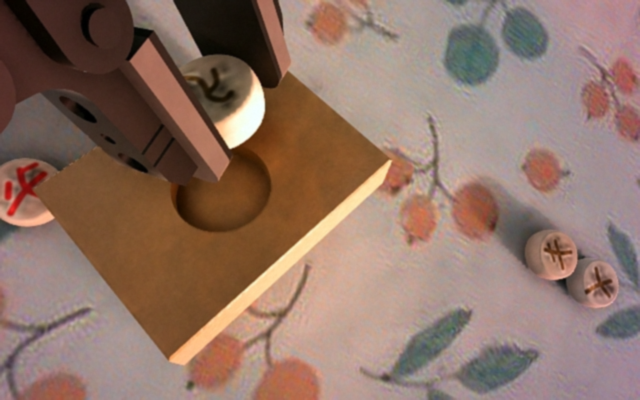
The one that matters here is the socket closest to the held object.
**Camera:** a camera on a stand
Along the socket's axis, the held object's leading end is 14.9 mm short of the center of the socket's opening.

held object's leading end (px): x=220, y=116
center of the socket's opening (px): x=221, y=185
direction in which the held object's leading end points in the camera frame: [0.14, 0.48, 0.87]
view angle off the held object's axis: 45°
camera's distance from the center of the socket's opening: 11.9 cm
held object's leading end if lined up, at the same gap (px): x=211, y=157
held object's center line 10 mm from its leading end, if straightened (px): x=214, y=90
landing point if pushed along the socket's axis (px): x=229, y=147
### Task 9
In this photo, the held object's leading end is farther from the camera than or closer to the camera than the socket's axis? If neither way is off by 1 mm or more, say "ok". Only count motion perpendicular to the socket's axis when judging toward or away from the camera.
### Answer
farther
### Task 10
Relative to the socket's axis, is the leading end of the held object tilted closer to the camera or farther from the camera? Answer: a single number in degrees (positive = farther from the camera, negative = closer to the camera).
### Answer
-8
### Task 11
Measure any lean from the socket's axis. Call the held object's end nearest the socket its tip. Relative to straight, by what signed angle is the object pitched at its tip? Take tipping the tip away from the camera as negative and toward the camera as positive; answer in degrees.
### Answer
+8°
